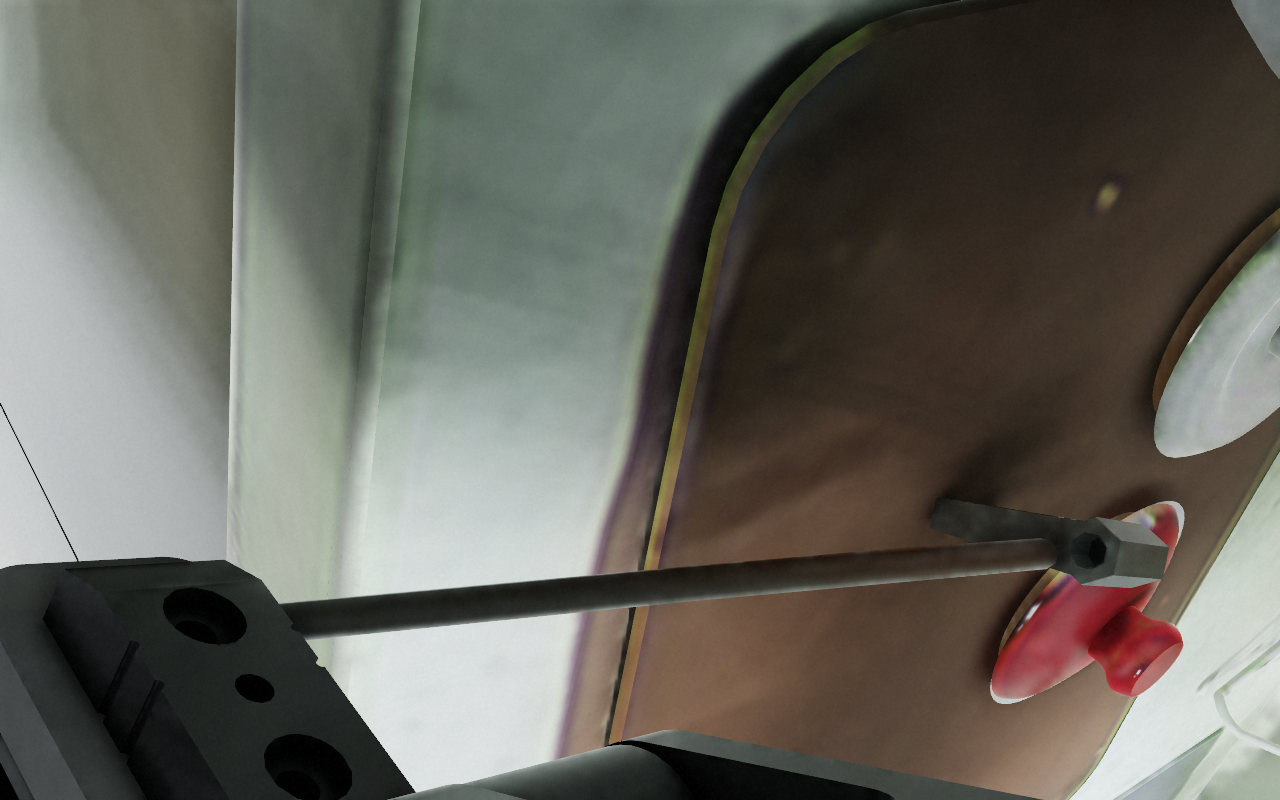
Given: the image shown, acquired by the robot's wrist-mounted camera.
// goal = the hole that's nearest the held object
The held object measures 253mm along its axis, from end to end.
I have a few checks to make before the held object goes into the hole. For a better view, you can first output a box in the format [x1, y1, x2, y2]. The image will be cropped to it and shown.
[960, 490, 1150, 680]
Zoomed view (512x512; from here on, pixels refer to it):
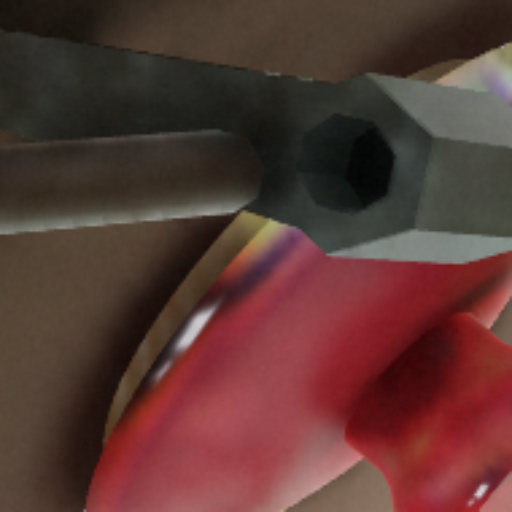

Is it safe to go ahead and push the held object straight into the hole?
No. Tilt the held object's tail end 4 degrees toward the top of the picture, pivoting on its leading end. Move the held object 1.4 mm toward the top of the picture and 8.3 mm toward the viewer. Then push it straight in.
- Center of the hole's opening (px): (345, 163)
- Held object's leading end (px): (234, 170)
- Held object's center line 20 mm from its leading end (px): (130, 180)
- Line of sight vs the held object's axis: 22 degrees
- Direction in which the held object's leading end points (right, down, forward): [0.63, 0.05, 0.78]
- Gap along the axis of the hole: 1.3 mm
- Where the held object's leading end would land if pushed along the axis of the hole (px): (240, 171)
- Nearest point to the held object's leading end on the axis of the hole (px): (338, 163)
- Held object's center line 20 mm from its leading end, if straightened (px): (126, 159)
